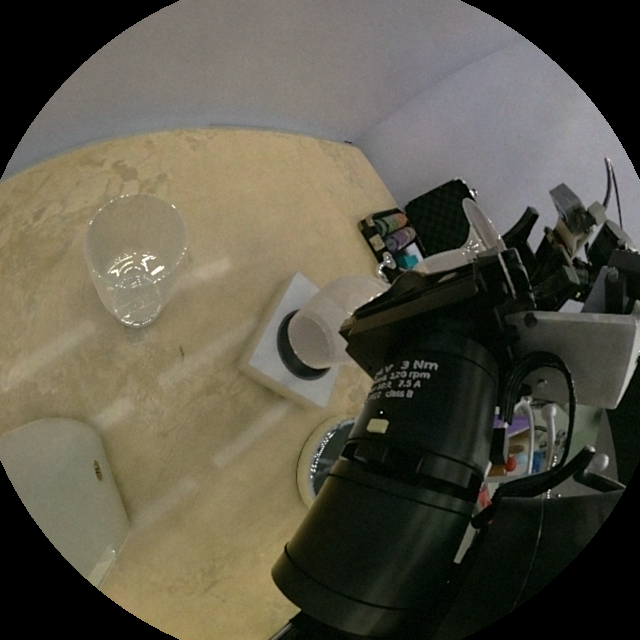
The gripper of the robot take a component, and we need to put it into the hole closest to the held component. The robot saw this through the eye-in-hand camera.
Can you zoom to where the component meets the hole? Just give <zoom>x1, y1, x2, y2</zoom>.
<zoom>230, 130, 580, 480</zoom>
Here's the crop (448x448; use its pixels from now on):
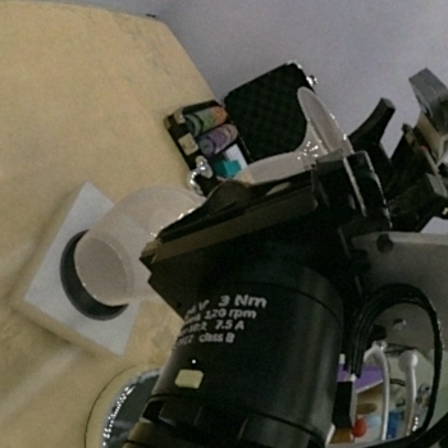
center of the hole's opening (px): (100, 274)
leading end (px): (103, 269)
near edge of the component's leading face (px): (77, 276)
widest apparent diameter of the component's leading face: 75 px
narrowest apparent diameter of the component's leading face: 46 px
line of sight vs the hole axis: 39 deg
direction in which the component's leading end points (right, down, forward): [-0.71, 0.43, 0.56]
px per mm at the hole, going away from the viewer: 0.9
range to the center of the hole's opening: 26.5 cm
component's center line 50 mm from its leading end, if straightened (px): (146, 256)
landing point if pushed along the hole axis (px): (96, 272)
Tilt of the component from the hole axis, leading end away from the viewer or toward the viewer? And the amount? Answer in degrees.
toward, 12 deg
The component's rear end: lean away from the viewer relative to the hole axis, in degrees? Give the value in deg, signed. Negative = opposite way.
+12
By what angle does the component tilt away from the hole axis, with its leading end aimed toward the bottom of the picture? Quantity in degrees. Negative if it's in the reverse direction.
+9
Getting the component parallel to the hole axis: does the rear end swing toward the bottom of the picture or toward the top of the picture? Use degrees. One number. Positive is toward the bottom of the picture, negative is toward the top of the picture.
+9
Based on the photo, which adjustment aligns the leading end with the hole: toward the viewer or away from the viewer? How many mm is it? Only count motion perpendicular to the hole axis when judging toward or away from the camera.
away, 3.6 mm
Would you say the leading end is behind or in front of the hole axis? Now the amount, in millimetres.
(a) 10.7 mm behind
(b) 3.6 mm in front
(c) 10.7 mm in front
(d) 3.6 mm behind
b
